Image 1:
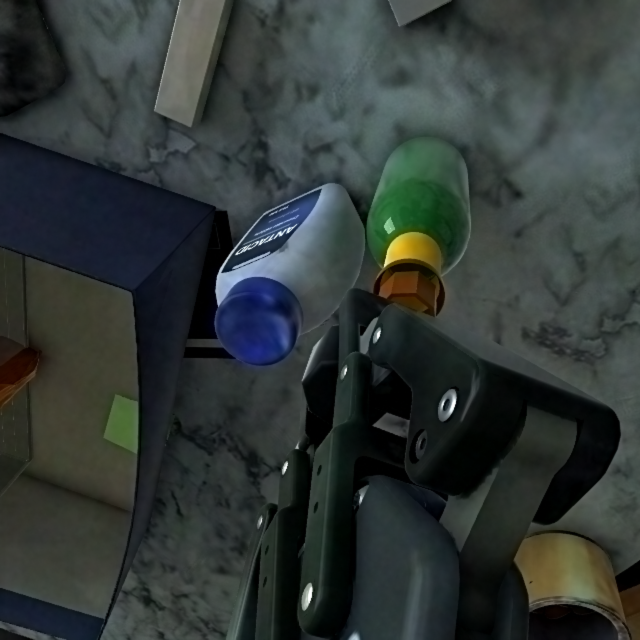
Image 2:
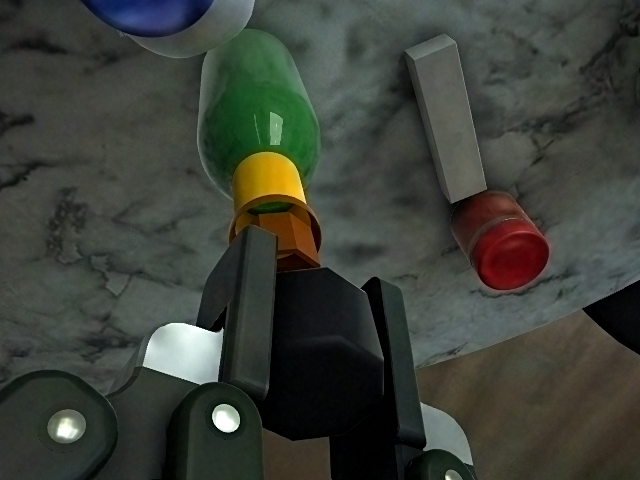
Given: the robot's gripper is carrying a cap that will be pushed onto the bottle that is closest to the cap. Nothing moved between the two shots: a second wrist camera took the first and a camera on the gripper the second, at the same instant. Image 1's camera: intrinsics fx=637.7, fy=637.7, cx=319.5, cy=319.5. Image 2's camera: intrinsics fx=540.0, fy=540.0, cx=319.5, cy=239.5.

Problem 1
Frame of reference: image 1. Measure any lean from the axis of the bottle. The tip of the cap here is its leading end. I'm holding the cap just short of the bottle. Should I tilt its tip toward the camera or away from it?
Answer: Away from the camera.
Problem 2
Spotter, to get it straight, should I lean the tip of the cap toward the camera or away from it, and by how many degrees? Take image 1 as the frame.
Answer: Away from the camera, 4°
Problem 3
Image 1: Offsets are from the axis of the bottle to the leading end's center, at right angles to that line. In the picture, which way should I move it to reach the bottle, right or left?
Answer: right
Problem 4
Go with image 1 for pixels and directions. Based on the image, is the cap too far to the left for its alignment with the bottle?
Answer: Yes
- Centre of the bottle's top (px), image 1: (405, 319)
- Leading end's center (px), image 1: (356, 355)
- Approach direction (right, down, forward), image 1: [0.18, -0.48, 0.86]
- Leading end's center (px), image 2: (305, 314)
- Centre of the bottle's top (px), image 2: (282, 281)
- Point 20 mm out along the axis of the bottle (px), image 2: (290, 335)
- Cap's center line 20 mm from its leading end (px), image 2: (313, 390)
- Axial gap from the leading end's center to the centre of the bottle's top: 28.2 mm
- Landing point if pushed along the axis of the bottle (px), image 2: (290, 238)
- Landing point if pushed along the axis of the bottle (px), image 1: (366, 313)
